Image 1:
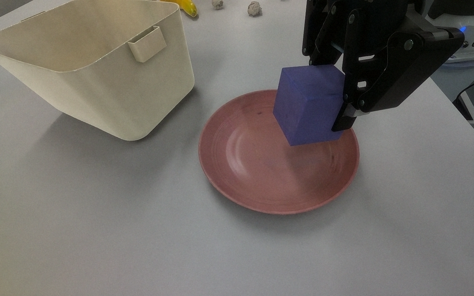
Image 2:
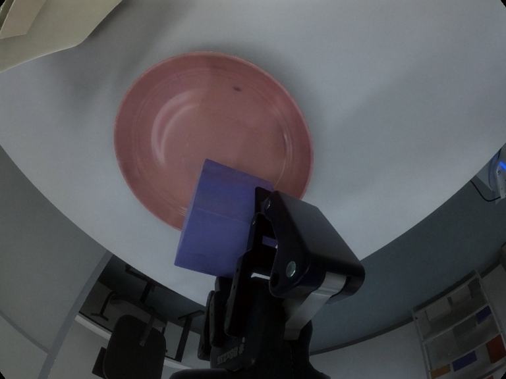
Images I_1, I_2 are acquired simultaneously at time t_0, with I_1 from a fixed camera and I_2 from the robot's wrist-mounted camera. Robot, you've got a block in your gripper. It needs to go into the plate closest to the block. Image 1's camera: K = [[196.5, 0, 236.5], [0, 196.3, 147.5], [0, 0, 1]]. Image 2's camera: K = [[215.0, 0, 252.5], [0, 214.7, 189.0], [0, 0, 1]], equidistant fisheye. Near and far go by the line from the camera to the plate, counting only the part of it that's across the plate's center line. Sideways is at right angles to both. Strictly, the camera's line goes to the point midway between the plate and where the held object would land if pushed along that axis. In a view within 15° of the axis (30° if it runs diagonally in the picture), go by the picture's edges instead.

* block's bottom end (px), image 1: (303,125)
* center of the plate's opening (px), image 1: (274,137)
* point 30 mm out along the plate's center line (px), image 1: (275,120)
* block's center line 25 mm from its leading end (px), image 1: (309,108)
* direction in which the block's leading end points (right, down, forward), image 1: [-0.02, 0.67, 0.74]
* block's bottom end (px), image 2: (226,198)
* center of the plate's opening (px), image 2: (201,165)
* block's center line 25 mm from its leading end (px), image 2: (225,217)
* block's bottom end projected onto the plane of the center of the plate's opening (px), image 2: (230,186)
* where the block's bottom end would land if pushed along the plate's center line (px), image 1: (300,136)
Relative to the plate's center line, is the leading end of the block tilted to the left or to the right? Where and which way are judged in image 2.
left
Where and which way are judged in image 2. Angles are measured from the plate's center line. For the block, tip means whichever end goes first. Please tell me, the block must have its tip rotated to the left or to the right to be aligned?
To the right.
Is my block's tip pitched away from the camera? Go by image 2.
Yes.
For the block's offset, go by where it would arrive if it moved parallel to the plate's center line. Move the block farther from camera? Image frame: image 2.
No
